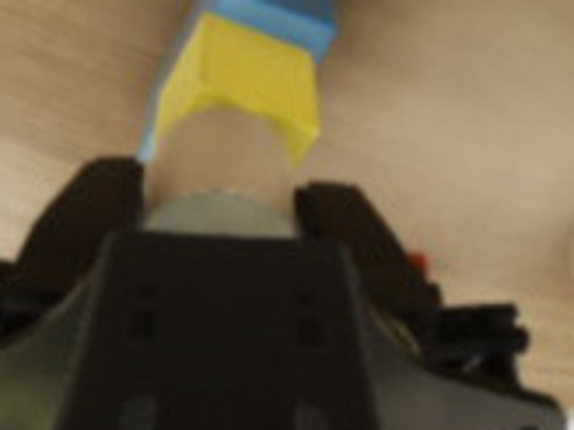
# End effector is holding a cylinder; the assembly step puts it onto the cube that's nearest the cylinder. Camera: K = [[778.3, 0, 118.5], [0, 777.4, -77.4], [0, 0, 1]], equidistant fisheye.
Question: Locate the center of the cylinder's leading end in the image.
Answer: (220, 165)
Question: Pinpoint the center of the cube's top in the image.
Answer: (231, 154)
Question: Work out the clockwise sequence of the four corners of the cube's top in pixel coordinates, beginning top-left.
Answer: (198, 84), (322, 130), (260, 213), (145, 173)
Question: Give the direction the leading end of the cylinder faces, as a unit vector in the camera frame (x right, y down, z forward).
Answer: [0.13, -0.28, 0.95]
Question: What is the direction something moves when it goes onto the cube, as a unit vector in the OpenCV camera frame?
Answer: [0.15, -0.44, 0.88]
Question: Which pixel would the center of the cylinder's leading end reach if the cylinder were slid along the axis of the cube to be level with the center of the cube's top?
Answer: (220, 153)
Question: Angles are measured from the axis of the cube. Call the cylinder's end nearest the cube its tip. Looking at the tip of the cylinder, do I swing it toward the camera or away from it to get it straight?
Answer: Toward
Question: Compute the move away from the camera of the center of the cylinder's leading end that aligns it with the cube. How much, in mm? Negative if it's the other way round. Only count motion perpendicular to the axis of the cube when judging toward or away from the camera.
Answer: 0.0
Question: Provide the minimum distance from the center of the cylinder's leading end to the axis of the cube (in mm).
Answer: 2.4 mm
